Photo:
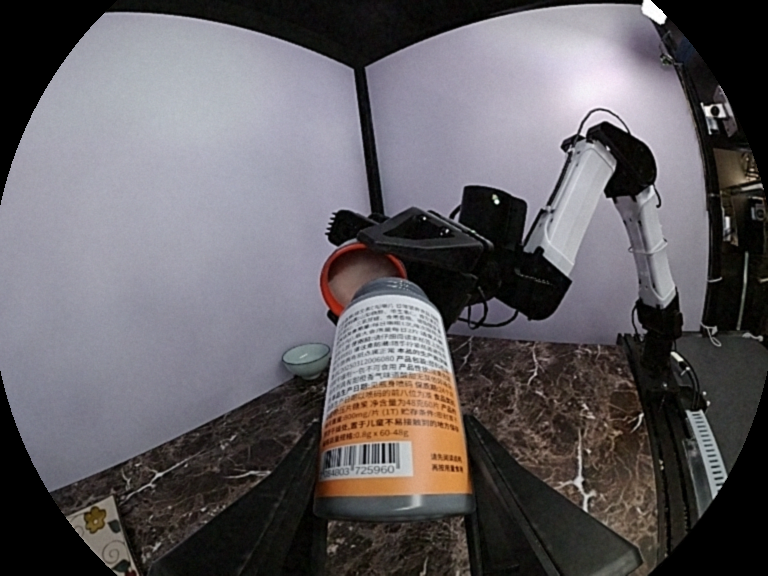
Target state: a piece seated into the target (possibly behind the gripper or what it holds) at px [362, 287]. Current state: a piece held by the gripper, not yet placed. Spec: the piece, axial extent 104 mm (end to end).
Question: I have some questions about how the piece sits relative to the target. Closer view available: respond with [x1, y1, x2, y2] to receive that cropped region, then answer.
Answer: [190, 126, 640, 576]
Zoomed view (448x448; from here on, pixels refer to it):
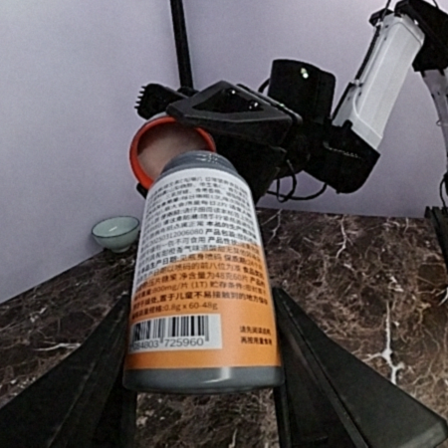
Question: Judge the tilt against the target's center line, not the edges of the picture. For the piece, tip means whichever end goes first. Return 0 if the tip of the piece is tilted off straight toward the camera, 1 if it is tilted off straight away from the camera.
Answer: 0
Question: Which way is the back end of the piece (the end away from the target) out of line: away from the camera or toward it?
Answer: Away from the camera
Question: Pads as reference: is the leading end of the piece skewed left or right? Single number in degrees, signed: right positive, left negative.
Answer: 0
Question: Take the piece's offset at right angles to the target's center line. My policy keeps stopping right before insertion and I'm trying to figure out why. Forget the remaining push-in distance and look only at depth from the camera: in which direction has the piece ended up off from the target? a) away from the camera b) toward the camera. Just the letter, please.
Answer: a
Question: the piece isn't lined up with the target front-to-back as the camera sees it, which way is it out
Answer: back, away from the camera
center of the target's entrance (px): (172, 161)
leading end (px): (198, 181)
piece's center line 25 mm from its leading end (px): (199, 216)
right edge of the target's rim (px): (212, 164)
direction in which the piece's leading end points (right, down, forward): [0.00, -0.62, 0.79]
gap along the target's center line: 11.5 mm
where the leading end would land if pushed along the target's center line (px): (198, 172)
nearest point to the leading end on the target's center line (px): (170, 169)
